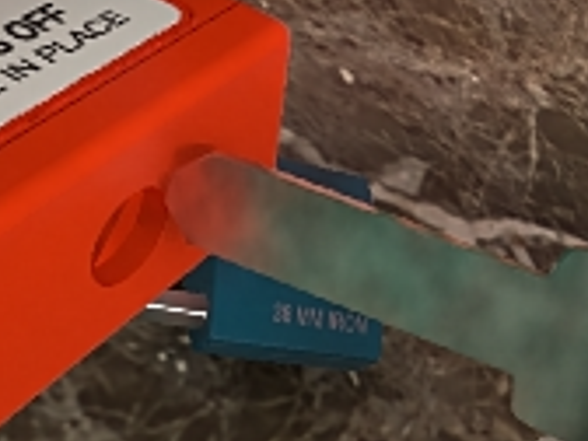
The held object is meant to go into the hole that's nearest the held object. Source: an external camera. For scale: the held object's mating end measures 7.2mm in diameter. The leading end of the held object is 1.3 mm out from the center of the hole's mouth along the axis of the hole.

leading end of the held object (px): [173, 184]
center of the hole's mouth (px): [130, 236]
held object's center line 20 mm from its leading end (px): [418, 279]
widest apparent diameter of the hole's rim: 114 px
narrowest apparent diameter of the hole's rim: 54 px
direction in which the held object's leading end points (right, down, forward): [-0.91, -0.34, 0.21]
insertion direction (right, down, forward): [-0.86, -0.46, 0.23]
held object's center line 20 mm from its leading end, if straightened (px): [401, 312]
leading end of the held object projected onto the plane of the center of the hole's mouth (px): [160, 176]
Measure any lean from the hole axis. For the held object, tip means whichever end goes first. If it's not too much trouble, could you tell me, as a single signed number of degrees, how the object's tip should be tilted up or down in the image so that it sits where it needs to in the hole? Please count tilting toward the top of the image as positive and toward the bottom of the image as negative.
+8°
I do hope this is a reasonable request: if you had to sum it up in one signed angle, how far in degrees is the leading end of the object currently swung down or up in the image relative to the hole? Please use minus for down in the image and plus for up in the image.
-8°
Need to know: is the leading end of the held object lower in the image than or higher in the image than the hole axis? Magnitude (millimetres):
5 mm higher
